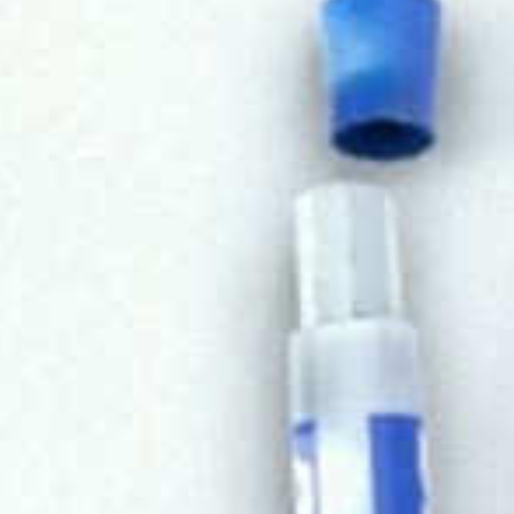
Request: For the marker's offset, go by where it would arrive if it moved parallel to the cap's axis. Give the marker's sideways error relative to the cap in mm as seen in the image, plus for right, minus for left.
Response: -5.3 mm

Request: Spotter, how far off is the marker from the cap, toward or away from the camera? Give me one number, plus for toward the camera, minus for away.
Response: +9.2 mm

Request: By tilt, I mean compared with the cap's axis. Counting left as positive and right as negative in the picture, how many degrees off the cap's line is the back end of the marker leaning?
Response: -3°

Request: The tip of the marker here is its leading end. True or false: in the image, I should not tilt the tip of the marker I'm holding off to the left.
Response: True

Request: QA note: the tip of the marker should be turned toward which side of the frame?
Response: Right
